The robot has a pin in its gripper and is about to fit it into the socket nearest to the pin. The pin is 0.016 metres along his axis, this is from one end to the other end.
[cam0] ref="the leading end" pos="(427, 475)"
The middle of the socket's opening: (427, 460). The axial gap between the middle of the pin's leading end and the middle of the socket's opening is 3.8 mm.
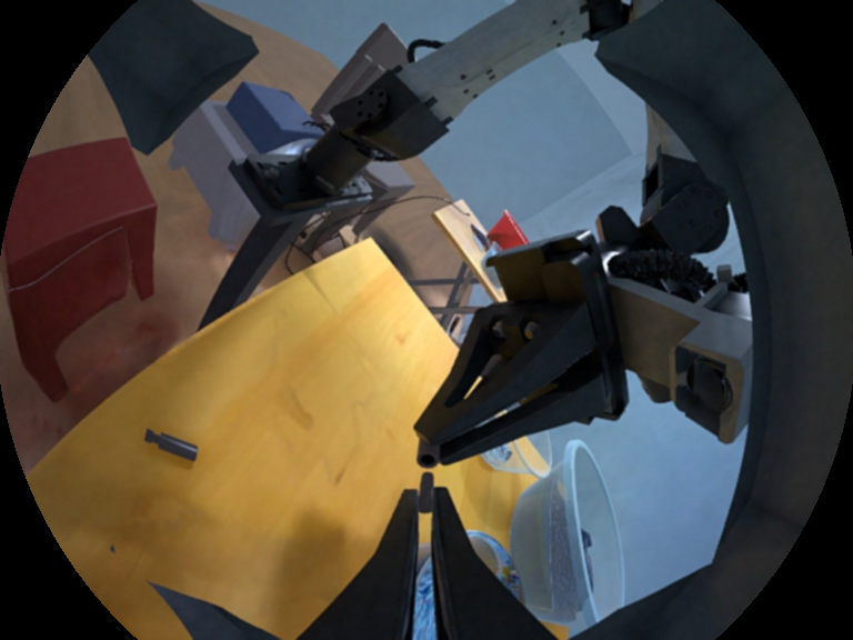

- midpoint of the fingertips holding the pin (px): (424, 497)
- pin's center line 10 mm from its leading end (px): (425, 495)
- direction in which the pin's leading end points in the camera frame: [0.07, -0.26, 0.96]
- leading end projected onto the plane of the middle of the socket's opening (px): (428, 468)
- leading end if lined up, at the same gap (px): (427, 467)
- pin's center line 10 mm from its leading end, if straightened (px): (426, 495)

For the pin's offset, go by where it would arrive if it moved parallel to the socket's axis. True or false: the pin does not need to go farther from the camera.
True

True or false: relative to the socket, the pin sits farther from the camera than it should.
True
